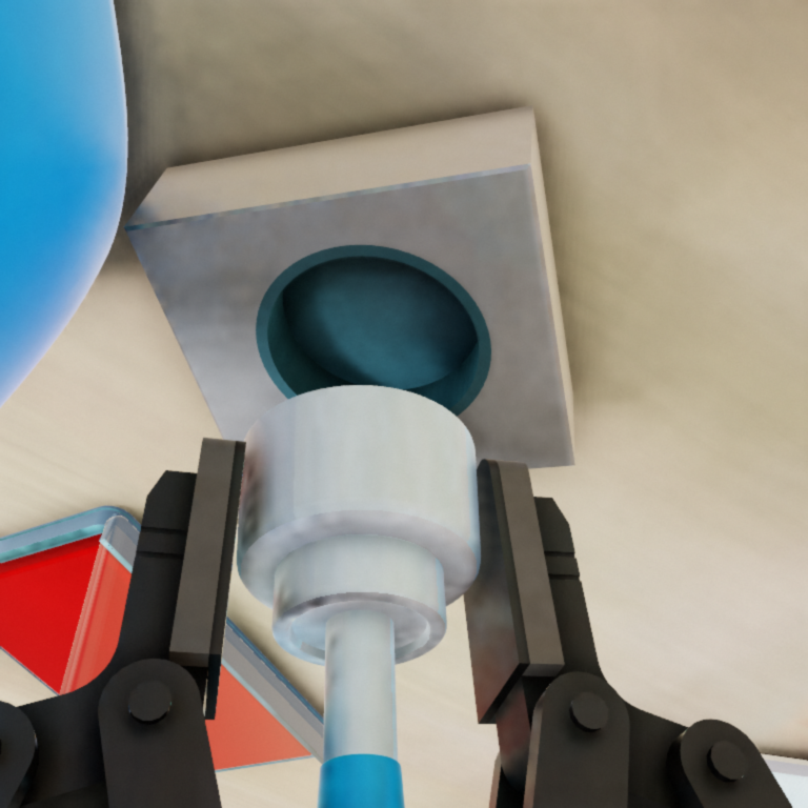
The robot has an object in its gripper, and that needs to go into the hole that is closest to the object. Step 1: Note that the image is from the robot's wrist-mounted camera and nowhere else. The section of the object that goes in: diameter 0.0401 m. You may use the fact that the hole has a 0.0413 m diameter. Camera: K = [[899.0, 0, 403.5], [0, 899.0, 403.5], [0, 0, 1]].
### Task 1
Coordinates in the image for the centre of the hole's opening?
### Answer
[372, 349]
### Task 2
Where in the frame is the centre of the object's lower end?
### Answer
[358, 459]
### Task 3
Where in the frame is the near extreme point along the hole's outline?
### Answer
[393, 260]
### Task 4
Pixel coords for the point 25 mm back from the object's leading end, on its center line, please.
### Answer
[360, 590]
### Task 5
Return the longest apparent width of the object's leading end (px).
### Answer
233
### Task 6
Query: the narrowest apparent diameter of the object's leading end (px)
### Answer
138
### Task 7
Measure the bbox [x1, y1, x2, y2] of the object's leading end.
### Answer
[241, 383, 474, 521]
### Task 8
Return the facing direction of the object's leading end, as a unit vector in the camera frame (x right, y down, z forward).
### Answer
[-0.04, -0.77, 0.64]
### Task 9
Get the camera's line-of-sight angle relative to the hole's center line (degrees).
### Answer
38
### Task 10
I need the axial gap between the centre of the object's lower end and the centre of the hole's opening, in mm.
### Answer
28
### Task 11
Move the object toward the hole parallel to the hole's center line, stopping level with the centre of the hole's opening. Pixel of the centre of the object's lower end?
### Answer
[381, 362]
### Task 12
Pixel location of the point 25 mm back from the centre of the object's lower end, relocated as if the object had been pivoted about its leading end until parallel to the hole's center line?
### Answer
[332, 572]
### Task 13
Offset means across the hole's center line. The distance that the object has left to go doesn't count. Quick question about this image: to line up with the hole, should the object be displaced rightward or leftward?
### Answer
It should be displaced leftward.
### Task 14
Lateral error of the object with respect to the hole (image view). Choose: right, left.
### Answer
Right
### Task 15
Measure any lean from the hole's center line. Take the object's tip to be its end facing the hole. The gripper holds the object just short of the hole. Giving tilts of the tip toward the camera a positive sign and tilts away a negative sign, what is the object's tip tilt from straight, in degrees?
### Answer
+8°
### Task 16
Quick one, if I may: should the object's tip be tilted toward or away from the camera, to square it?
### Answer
Away
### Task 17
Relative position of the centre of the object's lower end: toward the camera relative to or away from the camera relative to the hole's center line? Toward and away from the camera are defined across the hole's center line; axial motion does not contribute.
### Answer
Away
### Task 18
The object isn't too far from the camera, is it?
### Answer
Yes, it is.
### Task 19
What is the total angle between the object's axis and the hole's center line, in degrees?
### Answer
14
